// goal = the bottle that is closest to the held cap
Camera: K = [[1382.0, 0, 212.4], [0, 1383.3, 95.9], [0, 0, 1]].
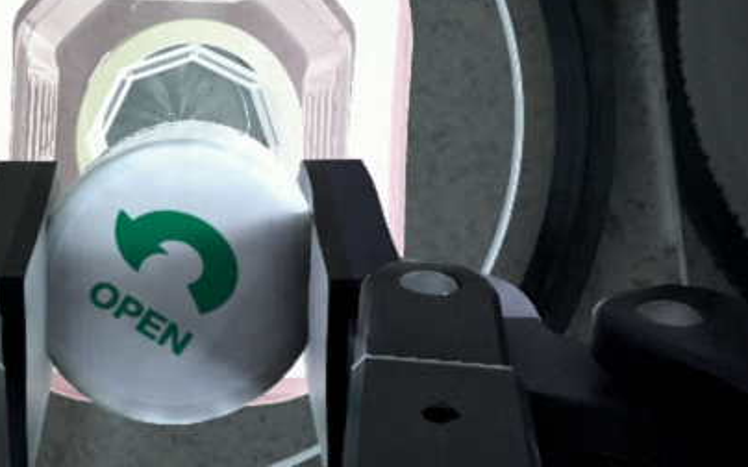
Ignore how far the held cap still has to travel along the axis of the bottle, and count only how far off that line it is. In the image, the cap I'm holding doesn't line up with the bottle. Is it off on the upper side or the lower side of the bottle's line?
lower
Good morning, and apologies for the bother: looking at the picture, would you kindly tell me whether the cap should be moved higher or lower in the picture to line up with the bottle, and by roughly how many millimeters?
Higher, by 12.7 mm
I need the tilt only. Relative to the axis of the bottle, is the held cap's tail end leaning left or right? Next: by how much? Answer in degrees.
left, 1°
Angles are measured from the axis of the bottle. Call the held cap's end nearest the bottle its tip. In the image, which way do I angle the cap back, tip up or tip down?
Tip down
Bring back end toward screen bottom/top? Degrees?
Toward screen top, 2°
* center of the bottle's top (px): (188, 145)
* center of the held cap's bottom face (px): (184, 253)
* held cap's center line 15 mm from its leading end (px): (184, 273)
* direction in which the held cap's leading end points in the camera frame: [-0.02, -0.03, 1.00]
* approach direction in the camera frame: [-0.03, 0.01, 1.00]
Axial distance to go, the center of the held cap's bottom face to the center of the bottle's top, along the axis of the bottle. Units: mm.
Unclear from nearly end-on: probably 0 to 14 mm. A look from the side would settle it.
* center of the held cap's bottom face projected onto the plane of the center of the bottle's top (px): (184, 248)
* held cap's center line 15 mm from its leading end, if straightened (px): (186, 268)
